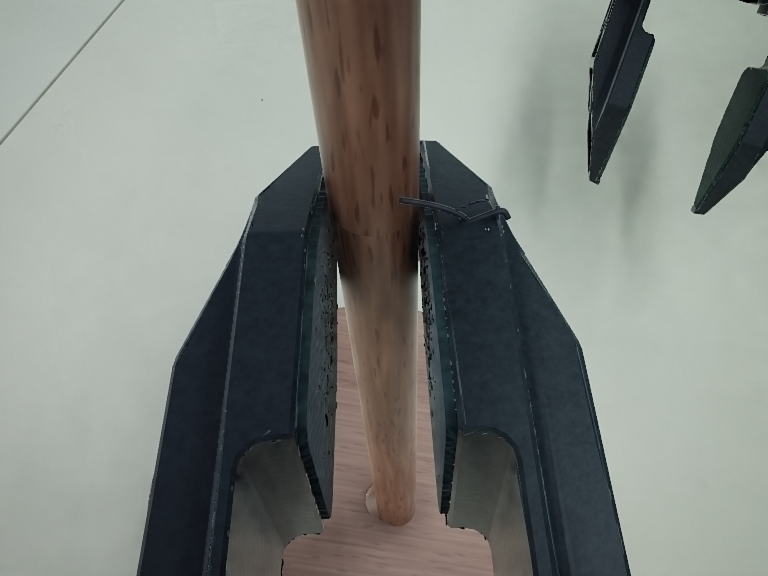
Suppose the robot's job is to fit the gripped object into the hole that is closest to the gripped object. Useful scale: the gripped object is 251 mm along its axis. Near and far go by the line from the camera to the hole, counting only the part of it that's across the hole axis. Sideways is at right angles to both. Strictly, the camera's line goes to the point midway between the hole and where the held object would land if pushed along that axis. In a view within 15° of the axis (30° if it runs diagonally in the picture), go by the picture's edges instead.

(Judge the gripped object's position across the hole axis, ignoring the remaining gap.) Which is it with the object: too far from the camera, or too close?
Too close to the camera, 1.8 mm.

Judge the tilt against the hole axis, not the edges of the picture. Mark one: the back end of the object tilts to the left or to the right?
left

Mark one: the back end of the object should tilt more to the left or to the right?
right

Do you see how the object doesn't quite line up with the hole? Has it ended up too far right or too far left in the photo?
It's ended up too far right.

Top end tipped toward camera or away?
toward
